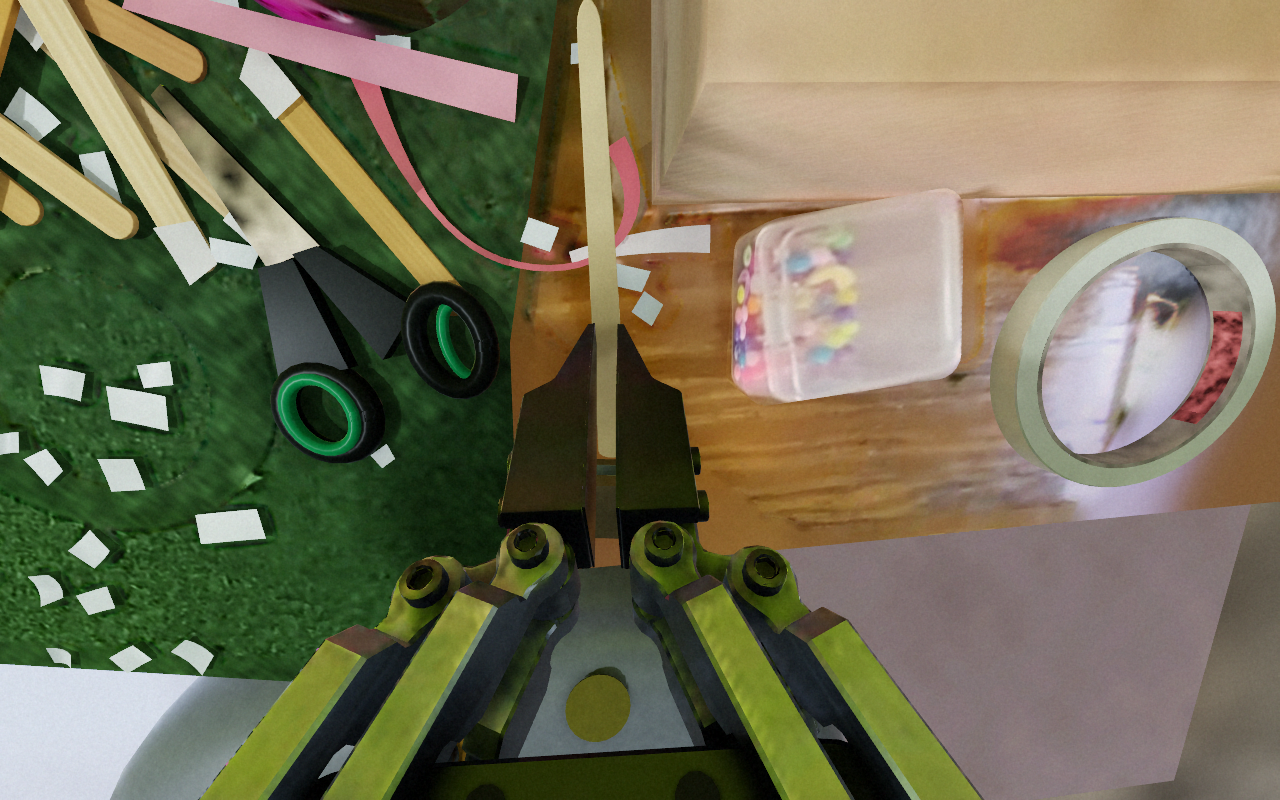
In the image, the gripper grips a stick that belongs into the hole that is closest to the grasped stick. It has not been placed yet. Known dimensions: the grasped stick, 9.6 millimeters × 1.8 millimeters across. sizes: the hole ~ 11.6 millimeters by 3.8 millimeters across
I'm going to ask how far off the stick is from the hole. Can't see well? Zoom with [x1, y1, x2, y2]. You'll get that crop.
[540, 390, 660, 510]
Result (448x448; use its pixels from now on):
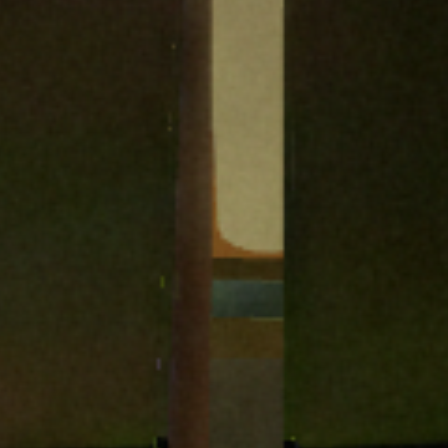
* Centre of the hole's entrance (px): (226, 298)
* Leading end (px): (274, 246)
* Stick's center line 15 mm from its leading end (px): (267, 117)
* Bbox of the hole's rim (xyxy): [157, 279, 293, 317]
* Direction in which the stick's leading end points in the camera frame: [0.00, 0.78, 0.63]
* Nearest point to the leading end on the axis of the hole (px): (224, 276)
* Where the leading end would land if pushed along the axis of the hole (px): (276, 268)

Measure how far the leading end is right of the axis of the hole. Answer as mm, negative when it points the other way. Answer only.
+4.5

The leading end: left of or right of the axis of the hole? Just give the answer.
Right

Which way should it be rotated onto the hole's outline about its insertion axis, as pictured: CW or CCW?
CW

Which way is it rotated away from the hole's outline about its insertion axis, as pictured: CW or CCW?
CCW

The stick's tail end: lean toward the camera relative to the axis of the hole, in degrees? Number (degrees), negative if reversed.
-5

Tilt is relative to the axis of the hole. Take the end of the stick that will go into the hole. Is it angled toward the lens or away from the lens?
Toward the lens

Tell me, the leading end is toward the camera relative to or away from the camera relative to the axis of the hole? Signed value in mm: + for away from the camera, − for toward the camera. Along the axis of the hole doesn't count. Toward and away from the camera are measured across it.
+2.8
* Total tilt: 5°
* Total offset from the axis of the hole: 5.3 mm
